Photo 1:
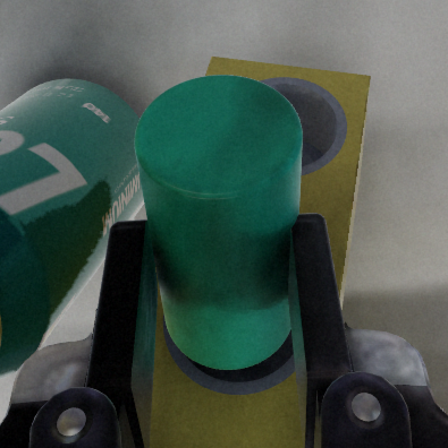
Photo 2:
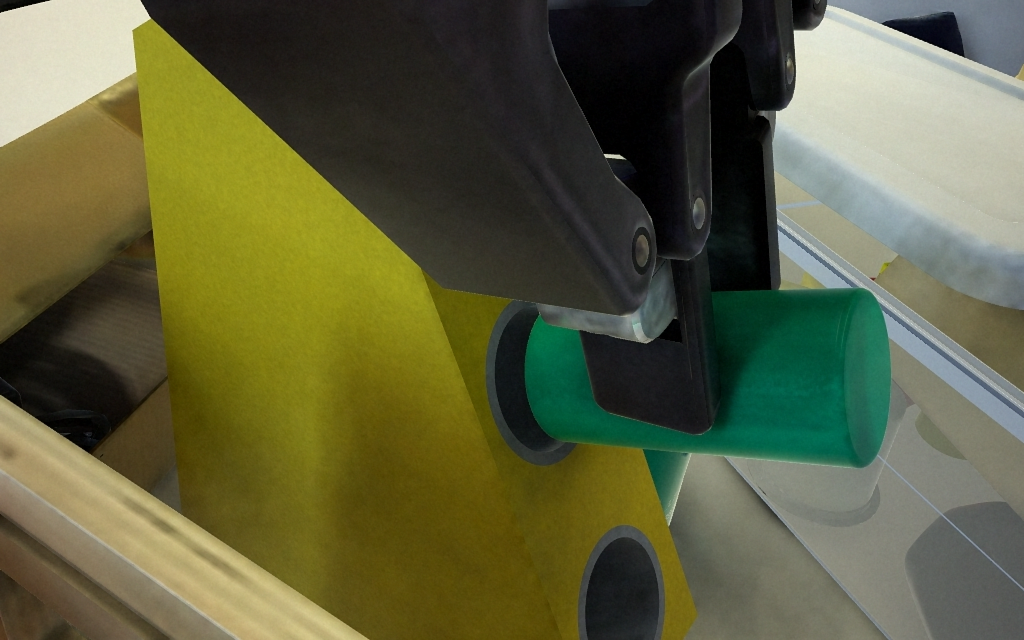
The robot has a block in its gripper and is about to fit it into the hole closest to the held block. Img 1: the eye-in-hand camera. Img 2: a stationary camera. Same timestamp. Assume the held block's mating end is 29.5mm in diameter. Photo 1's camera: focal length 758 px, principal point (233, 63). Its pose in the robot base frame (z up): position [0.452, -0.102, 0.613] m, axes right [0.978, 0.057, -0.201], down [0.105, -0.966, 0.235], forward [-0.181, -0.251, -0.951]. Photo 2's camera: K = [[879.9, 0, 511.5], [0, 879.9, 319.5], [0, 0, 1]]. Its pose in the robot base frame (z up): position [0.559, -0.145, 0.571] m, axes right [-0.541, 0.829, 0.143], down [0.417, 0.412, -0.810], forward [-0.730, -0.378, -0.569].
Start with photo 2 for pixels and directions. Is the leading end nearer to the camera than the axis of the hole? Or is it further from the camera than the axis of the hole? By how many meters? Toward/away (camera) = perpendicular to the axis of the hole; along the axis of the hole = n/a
Further, 0.0012 m
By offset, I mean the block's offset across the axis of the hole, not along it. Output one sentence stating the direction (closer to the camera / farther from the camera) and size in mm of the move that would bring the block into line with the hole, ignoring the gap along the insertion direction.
Move it 1.2 mm closer to the camera.
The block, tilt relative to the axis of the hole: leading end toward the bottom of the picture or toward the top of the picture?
Up
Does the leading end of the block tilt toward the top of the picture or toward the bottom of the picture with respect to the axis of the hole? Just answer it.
Up
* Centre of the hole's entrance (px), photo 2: (542, 378)
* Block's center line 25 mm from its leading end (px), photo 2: (676, 371)
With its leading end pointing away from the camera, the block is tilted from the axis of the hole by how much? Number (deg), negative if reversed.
-2
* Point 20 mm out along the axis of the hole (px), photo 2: (624, 371)
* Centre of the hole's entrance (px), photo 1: (239, 315)
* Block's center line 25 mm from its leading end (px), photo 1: (225, 244)
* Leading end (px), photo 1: (229, 309)
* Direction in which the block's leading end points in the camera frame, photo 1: [0.04, 0.74, 0.67]
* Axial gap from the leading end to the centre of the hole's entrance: 0.0050 m
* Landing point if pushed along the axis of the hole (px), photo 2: (545, 370)
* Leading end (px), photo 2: (564, 368)
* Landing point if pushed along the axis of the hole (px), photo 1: (231, 318)
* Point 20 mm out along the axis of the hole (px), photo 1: (233, 275)
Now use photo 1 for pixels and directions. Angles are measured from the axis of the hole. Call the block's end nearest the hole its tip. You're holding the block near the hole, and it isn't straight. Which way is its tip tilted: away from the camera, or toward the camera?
toward
